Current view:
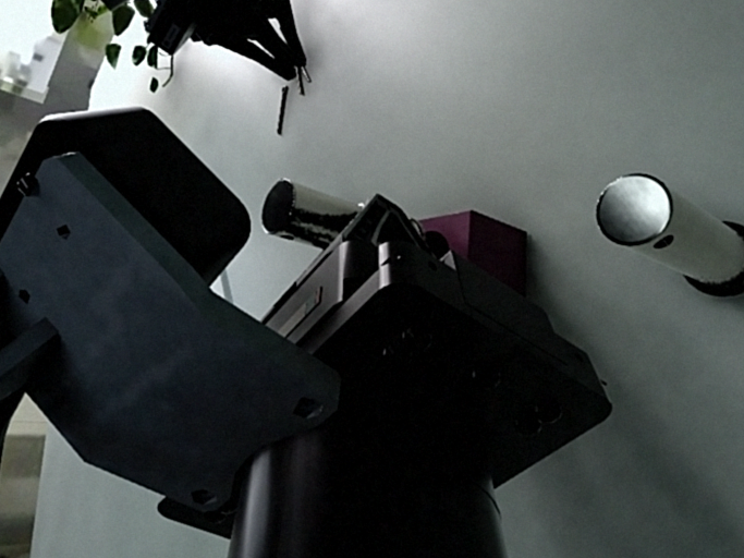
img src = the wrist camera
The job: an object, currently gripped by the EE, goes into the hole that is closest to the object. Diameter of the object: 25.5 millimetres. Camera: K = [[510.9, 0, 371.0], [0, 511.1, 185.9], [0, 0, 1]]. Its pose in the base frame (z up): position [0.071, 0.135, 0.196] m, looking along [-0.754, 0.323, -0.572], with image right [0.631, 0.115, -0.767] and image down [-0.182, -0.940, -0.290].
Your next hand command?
Tilt the object's rear end 4° further from the camera, pivoting on its leading end. Move the object 3 mm toward the bottom of the picture. Then guide it straight in.
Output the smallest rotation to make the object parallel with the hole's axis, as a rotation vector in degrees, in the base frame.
[-1, -4, 0]
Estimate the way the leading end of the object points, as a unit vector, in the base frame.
[-0.07, 0.01, -1.00]
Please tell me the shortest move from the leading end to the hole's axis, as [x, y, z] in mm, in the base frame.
[-0.3, -2.7, 0.0]
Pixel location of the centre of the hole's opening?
(427, 260)
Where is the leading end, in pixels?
(404, 247)
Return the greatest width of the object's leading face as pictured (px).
60 px
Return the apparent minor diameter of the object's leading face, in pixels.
42 px
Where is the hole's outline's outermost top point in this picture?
(435, 231)
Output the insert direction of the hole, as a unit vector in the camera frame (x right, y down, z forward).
[0.77, 0.29, 0.57]
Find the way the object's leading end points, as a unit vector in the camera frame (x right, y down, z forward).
[0.72, 0.29, 0.62]
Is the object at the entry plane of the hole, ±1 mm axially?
No
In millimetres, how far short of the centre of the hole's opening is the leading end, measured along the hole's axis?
14 mm
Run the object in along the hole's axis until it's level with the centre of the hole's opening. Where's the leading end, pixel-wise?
(428, 254)
